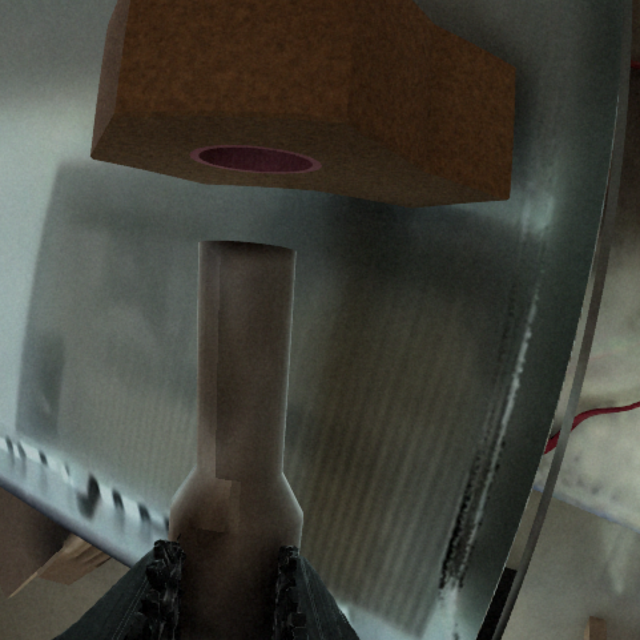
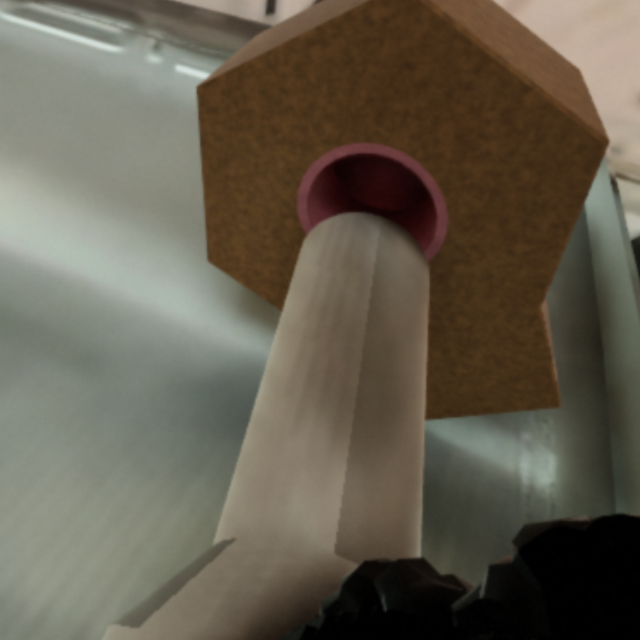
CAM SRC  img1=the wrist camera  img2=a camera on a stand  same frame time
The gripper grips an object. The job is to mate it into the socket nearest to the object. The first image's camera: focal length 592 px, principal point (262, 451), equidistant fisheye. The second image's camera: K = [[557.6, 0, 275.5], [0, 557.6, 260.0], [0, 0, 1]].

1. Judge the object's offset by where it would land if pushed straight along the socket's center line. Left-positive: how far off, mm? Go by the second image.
-1 mm
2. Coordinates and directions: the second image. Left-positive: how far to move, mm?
1 mm
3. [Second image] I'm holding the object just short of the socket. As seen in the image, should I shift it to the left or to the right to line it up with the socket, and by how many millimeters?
To the left, 1 mm
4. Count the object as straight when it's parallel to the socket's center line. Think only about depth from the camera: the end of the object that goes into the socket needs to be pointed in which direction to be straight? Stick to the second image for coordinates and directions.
Toward the camera
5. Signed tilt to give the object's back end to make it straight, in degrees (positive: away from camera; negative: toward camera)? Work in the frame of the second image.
+2.4°
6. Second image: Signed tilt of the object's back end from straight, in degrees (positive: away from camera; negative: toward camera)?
-2.4°
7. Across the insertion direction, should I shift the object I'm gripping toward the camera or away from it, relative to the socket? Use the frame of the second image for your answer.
I should shift it away from the camera.
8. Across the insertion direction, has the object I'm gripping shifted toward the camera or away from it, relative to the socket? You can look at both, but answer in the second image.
It has shifted toward the camera.
